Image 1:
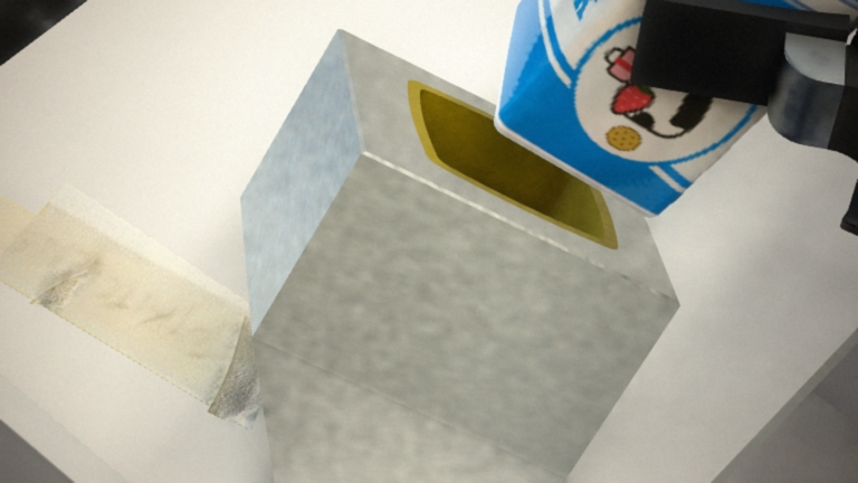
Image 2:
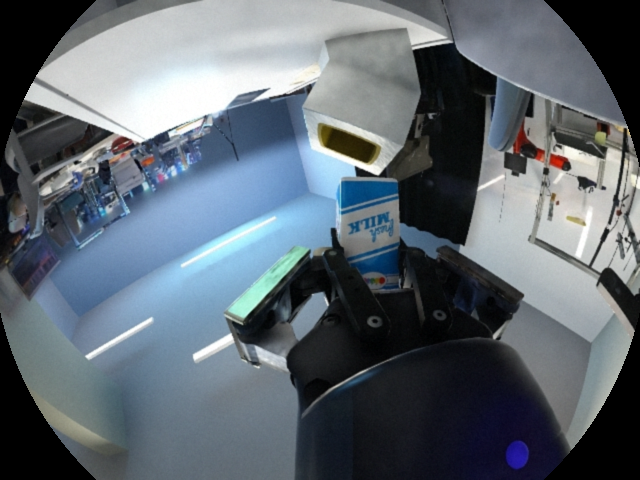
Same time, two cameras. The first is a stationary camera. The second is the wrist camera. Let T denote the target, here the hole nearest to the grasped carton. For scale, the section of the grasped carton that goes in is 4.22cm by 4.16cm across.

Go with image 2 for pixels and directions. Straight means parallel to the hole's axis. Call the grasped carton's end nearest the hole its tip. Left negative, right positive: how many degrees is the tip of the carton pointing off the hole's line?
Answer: -23°
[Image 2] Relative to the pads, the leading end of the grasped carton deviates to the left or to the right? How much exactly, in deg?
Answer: 0 deg
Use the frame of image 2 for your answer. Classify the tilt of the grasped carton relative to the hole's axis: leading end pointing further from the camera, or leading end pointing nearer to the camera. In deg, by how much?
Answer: 3 deg further
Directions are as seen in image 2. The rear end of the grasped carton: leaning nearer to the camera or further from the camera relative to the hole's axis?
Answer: nearer
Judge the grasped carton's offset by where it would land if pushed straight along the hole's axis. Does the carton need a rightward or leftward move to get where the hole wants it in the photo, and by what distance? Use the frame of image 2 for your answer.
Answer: Leftward, 22 mm
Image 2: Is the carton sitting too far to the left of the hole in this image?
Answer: No
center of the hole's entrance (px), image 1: (511, 162)
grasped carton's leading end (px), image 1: (581, 115)
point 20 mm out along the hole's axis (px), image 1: (559, 84)
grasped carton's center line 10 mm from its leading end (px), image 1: (609, 85)
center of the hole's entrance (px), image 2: (347, 145)
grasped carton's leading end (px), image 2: (364, 184)
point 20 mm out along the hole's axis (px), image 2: (337, 168)
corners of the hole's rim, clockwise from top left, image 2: (320, 123), (379, 146), (368, 164), (322, 146)
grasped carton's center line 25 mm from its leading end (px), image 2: (365, 218)
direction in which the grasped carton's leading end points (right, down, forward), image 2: [0.00, -1.00, 0.01]
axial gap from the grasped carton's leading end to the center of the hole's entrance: 23 mm
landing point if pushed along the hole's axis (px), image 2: (374, 157)
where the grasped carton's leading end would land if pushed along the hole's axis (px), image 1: (523, 206)
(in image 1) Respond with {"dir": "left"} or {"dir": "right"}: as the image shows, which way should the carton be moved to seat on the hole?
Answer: {"dir": "left"}
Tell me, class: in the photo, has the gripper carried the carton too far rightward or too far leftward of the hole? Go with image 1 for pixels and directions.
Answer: It has carried it too far rightward.
